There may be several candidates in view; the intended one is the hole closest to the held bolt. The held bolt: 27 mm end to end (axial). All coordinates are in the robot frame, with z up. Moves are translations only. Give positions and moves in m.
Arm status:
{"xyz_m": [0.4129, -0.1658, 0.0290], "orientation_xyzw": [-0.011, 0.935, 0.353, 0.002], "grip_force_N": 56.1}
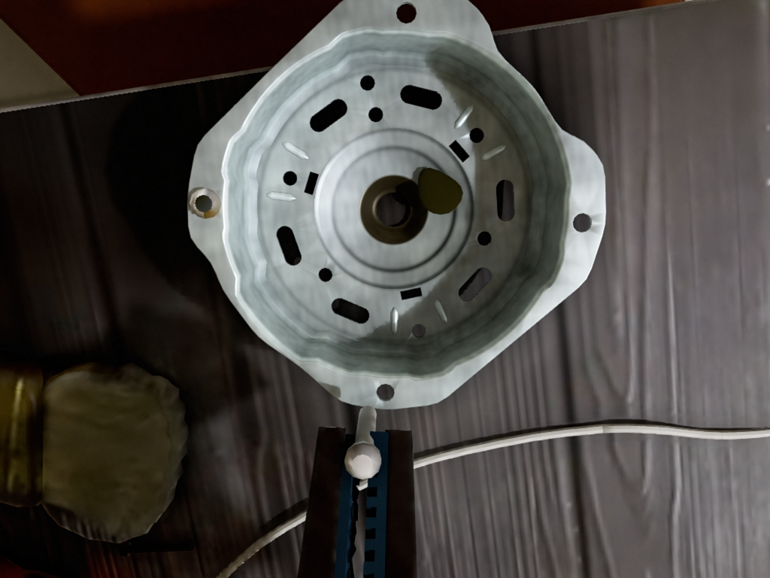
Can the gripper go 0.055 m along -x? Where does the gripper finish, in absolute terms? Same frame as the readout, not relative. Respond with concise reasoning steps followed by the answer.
Now at [0.4129, -0.1658, 0.0290]
Move by [-0.0550, 0.0000, 0.0000]
x: 0.4129 - 0.0550 = 0.3579
y: -0.1658 + 0.0000 = -0.1658
z: 0.0290 + 0.0000 = 0.0290
Answer: [0.3579, -0.1658, 0.0290]
